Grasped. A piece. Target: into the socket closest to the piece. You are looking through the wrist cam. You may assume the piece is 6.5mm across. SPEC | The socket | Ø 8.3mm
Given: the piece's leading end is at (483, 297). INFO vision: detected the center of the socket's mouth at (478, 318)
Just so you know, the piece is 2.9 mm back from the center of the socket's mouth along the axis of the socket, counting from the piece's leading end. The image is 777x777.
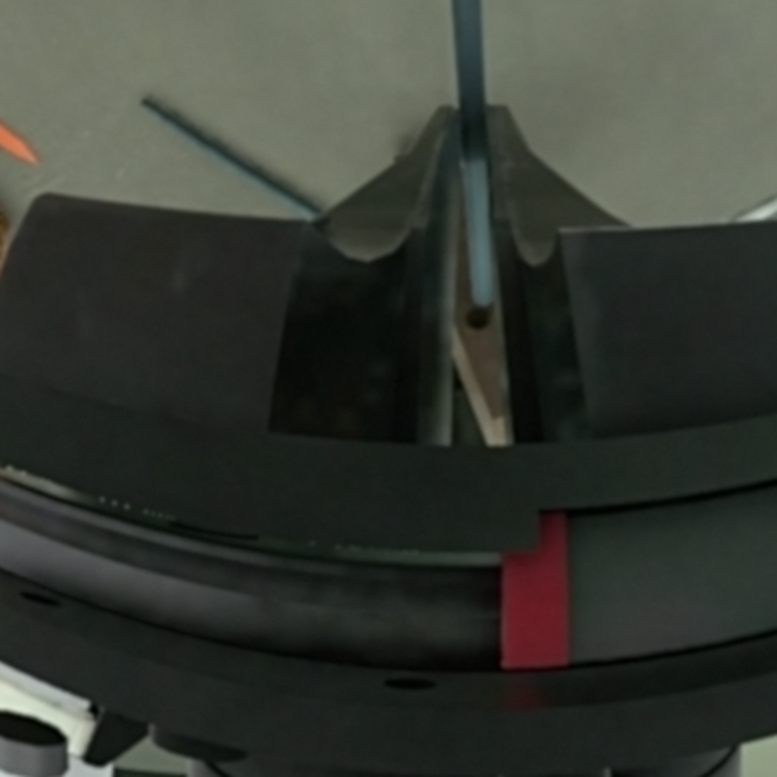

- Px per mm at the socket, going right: 3.2
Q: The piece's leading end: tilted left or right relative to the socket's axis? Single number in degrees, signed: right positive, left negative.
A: 0
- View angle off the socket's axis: 26°
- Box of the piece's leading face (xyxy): [473, 288, 494, 306]
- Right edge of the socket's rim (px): (491, 317)
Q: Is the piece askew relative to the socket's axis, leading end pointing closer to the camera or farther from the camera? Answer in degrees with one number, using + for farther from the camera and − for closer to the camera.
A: 0
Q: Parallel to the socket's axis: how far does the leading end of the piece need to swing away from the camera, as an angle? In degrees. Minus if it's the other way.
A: 0
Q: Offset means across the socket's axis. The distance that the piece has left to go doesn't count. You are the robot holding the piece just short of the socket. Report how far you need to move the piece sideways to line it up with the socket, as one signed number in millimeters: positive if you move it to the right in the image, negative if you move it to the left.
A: -2.2 mm
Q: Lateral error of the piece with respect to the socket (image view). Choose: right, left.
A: Right
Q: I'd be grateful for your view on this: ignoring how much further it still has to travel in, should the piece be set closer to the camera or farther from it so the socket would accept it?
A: closer
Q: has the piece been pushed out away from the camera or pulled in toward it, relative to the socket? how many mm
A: pushed out away from the camera, 6.1 mm
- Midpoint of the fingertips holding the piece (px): (472, 102)
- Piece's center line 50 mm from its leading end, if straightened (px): (478, 208)
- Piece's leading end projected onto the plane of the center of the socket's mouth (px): (483, 301)
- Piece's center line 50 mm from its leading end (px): (478, 209)
